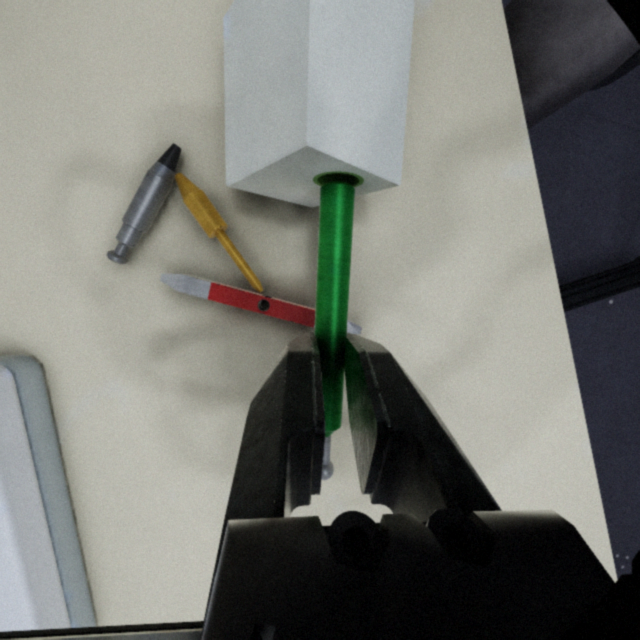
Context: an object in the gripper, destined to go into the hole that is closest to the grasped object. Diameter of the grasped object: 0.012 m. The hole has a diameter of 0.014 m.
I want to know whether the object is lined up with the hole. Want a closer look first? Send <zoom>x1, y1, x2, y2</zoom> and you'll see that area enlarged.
<zoom>240, 150, 430, 340</zoom>
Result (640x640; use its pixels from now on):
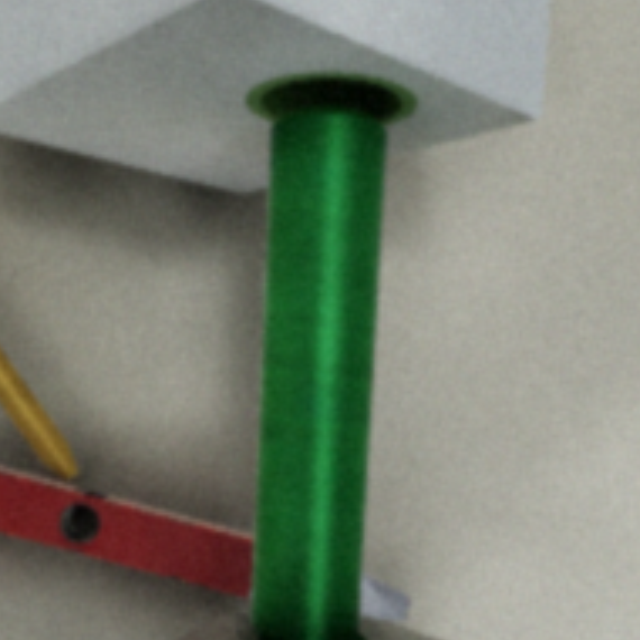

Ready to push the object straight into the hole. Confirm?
Not yet. Move the object 2.6 mm closer to the camera. Then slide it straight in.

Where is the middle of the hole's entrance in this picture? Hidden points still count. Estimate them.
(330, 104)

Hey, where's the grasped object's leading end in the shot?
(329, 123)

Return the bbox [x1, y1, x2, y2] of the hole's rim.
[260, 78, 402, 126]

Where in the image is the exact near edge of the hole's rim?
(332, 78)

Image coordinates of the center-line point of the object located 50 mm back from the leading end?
(305, 604)

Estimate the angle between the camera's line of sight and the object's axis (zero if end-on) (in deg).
72 degrees

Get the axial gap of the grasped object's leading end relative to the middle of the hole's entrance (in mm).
1.0 mm

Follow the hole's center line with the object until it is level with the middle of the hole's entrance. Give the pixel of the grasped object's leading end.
(329, 112)
